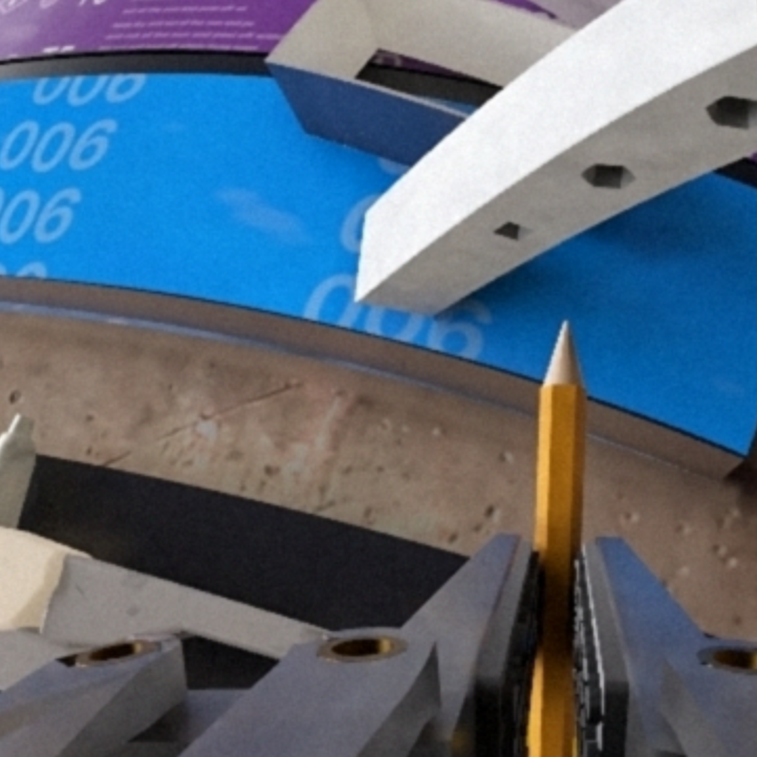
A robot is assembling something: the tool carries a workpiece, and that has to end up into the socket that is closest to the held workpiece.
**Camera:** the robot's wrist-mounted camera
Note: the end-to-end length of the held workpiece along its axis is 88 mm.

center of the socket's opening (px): [608, 176]
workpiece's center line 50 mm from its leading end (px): [556, 612]
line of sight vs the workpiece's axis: 73.9 degrees
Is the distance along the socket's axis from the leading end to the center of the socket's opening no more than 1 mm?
no
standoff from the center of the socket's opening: 36 mm
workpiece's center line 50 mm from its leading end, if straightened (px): [549, 613]
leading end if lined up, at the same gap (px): [599, 341]
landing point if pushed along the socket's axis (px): [577, 149]
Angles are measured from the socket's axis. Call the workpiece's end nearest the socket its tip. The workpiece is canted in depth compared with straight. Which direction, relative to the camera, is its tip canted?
Toward the camera
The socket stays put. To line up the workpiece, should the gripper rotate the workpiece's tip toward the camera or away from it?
Rotate the tip 5.0° away from the camera.
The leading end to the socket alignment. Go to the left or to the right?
right
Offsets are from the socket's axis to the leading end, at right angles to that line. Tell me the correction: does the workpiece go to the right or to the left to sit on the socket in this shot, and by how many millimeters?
To the right, 6 millimeters
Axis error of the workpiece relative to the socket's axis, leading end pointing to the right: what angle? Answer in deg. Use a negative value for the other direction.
-1.1
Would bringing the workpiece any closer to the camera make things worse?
Yes
